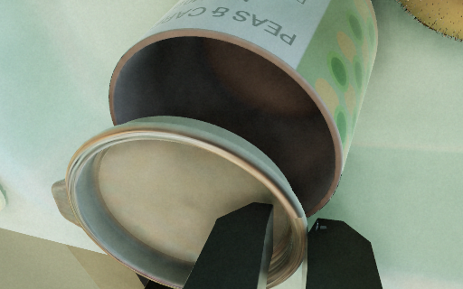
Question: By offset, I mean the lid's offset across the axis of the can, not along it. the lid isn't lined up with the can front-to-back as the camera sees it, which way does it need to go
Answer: forward, toward the camera
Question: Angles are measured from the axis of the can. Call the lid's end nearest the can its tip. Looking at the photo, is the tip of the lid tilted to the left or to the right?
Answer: To the left.
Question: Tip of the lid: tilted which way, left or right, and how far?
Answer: 7° to the left
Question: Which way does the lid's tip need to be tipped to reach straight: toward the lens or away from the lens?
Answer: Toward the lens, by 7°.
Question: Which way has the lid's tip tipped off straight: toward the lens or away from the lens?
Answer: Away from the lens, by 7°.
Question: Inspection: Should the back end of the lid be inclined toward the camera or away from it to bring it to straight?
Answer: The back end should be inclined 7° away from the camera.
